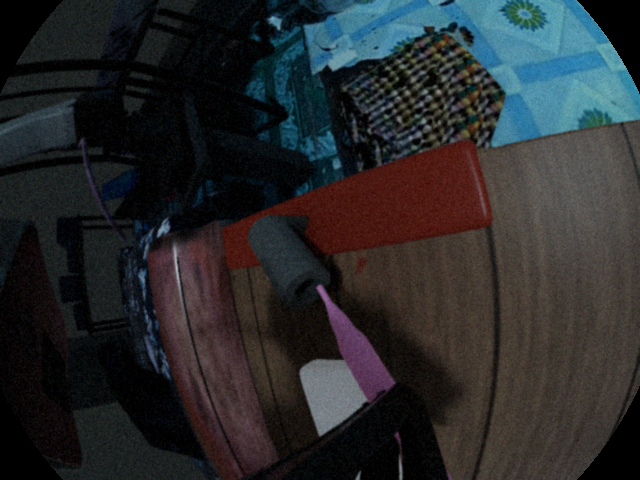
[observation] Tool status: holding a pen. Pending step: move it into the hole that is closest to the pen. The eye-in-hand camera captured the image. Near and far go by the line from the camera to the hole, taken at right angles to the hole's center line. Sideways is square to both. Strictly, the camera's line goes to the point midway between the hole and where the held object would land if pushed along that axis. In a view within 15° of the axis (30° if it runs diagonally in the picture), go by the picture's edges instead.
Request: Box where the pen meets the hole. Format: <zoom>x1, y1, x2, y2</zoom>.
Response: <zoom>280, 240, 400, 360</zoom>
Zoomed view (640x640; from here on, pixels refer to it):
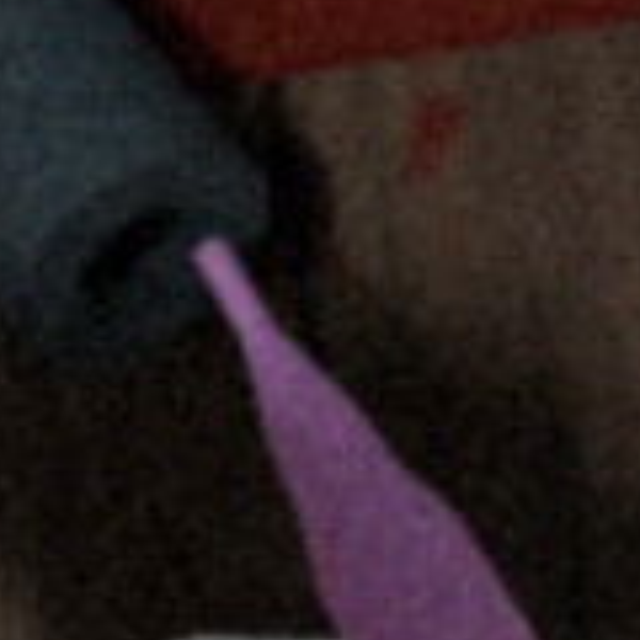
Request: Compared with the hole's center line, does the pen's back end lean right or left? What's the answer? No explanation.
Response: Left
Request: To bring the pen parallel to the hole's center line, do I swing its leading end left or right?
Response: Left
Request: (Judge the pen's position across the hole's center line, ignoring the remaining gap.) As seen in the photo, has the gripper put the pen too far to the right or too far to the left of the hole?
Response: It has put it too far to the right.
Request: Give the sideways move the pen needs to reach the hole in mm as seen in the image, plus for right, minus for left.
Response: -5 mm
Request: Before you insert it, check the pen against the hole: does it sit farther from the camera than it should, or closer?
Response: Closer
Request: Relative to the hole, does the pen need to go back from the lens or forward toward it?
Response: Back from the lens, 2 mm.
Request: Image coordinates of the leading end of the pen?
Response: [210, 249]
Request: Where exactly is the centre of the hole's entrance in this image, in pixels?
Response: [146, 263]
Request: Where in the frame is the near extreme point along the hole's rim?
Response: [117, 227]
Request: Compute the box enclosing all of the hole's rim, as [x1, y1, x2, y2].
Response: [77, 205, 211, 318]
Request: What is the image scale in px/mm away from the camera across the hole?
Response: 6.6
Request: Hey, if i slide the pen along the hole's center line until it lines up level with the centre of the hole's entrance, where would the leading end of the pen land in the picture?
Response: [183, 215]
